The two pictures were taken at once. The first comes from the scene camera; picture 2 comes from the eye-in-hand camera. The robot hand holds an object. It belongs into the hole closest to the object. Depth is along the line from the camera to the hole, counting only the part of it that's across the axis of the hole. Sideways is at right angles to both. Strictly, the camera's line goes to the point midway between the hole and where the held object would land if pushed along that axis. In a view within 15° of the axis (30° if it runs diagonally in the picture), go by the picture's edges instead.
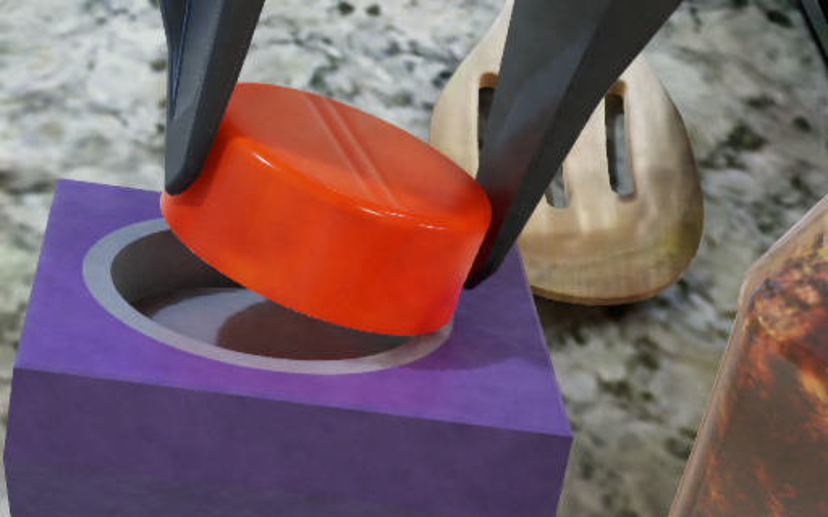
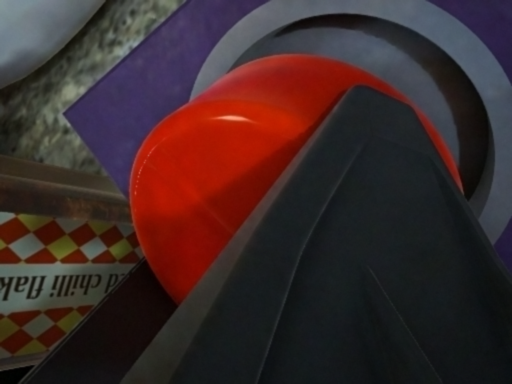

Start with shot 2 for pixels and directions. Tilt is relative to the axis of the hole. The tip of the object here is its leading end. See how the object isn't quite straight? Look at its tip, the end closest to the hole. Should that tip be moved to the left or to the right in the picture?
Left
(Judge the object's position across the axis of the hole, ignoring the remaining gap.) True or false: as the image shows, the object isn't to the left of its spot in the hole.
False
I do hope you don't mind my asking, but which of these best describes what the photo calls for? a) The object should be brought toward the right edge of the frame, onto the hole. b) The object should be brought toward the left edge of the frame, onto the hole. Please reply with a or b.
a
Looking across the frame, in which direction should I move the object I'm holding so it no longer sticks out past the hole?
To the right.
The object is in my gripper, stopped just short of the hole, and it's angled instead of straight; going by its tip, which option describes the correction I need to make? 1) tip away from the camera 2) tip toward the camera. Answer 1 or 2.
1
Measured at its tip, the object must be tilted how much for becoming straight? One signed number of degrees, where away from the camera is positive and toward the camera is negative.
+12°
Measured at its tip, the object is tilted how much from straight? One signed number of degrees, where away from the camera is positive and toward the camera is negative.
-12°
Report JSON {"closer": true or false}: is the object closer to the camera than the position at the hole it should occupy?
{"closer": false}
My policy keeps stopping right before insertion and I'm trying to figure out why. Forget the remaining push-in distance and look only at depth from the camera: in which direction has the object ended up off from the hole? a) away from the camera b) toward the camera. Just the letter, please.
a
